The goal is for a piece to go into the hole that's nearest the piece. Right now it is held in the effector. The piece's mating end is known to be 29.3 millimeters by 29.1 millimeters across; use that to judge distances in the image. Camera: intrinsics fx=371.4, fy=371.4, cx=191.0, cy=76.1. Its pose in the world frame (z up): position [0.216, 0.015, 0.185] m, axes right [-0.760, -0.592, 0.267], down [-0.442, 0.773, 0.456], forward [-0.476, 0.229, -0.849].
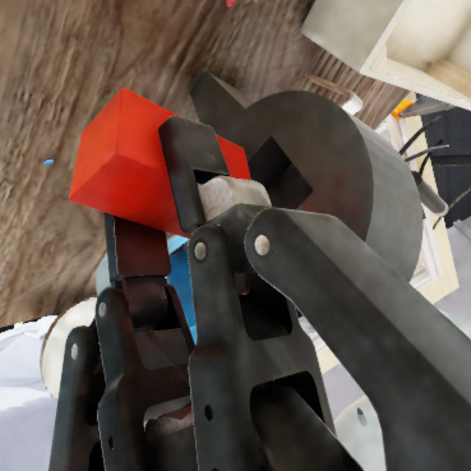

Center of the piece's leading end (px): (226, 195)
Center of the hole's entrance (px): (263, 190)
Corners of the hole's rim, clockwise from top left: (271, 135), (314, 191), (254, 254), (223, 190)
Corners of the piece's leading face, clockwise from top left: (199, 181), (244, 147), (260, 212), (207, 245)
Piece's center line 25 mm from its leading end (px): (178, 175)
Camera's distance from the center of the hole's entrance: 16.6 cm
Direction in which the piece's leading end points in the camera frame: [0.77, 0.45, 0.46]
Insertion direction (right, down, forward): [0.76, 0.44, 0.48]
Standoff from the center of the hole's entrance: 14.5 mm
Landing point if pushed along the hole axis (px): (250, 205)
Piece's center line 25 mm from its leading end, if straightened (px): (178, 176)

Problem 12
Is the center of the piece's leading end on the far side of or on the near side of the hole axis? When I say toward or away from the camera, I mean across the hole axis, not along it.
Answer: Far side

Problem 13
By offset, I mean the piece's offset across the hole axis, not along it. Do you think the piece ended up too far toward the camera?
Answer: No

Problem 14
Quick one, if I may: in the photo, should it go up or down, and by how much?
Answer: Up, 7.6 mm

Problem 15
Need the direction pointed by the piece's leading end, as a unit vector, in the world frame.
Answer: [-1.00, -0.01, 0.02]

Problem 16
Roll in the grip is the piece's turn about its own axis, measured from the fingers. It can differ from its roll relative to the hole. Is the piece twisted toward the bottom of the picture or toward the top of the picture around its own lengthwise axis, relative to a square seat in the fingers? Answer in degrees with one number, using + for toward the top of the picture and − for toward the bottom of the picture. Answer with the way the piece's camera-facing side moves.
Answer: 0

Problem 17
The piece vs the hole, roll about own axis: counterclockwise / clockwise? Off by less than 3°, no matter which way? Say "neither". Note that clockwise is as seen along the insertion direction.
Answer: Clockwise

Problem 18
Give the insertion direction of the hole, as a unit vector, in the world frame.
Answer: [-1.00, 0.00, 0.00]

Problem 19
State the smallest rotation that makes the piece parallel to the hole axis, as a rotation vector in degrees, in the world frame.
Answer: [0, -1, 0]
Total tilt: 1°
